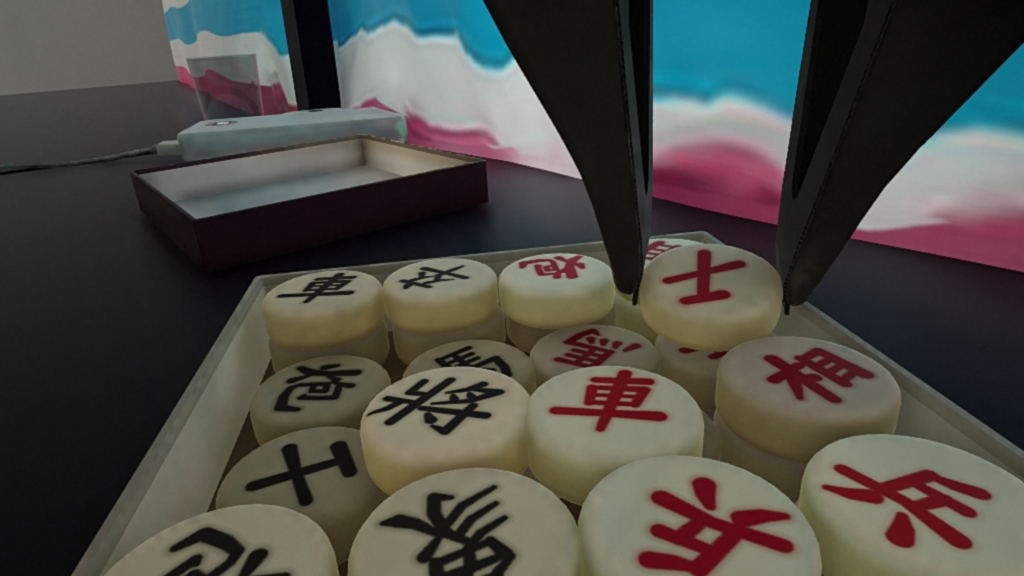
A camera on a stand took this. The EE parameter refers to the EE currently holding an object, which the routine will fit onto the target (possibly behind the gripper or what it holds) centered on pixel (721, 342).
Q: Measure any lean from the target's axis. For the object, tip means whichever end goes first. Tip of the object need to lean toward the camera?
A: Yes
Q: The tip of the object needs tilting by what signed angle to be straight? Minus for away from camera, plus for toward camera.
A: +12°
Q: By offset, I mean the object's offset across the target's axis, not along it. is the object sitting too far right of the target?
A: no
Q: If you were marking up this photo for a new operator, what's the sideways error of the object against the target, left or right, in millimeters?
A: Left, 3 mm
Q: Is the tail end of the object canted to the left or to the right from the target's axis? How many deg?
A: Right, 1°
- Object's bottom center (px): [707, 312]
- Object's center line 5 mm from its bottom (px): [709, 292]
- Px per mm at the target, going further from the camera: 2.2
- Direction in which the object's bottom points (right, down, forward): [0.10, 0.82, 0.56]
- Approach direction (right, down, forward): [0.05, 0.92, 0.38]
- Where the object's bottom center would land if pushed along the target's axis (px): [705, 341]
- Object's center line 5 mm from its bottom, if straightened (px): [708, 290]
